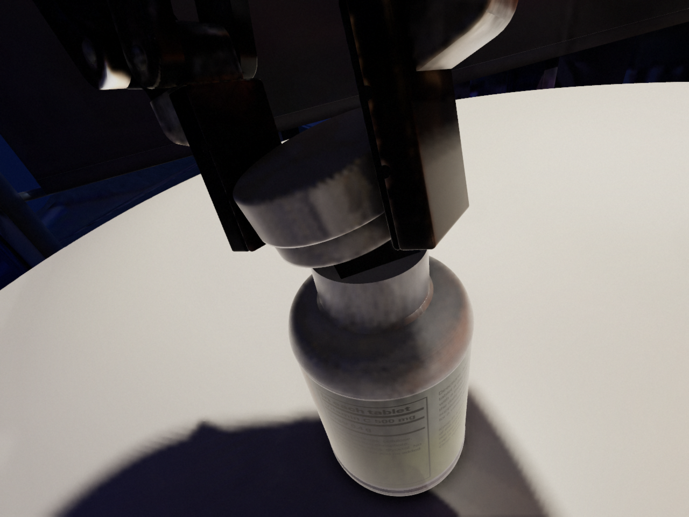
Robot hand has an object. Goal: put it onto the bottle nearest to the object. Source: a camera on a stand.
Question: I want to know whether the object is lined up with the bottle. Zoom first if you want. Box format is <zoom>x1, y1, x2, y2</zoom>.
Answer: <zoom>230, 70, 530, 370</zoom>
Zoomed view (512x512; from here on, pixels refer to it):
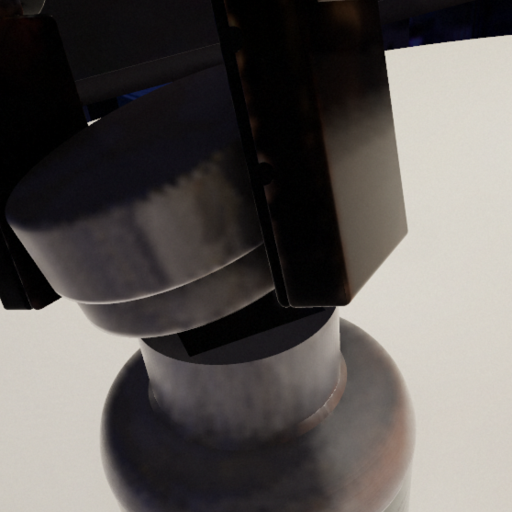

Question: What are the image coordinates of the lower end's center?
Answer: (201, 246)

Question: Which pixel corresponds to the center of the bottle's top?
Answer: (232, 296)

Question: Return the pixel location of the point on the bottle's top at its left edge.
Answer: (131, 314)

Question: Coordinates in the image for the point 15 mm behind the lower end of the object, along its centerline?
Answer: (153, 145)

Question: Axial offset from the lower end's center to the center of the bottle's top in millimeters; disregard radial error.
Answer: 12.4 mm

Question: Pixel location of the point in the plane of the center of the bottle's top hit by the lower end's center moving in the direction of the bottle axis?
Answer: (215, 319)

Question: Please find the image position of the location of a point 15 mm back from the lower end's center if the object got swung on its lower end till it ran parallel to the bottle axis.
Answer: (181, 137)

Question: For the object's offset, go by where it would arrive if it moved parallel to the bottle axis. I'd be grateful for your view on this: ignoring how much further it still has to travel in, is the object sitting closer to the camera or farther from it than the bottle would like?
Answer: closer

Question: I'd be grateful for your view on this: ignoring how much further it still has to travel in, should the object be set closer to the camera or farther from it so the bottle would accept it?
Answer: farther

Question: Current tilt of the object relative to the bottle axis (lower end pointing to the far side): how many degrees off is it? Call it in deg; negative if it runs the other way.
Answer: -1

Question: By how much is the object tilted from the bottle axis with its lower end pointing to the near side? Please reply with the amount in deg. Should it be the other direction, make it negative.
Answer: +1

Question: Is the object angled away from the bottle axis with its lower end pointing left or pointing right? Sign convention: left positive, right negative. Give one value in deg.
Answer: -14

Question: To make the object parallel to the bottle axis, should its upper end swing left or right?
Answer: Right

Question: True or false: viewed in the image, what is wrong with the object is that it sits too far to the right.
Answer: False

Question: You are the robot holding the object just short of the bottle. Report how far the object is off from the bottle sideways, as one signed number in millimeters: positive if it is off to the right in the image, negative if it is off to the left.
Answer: -3.2 mm
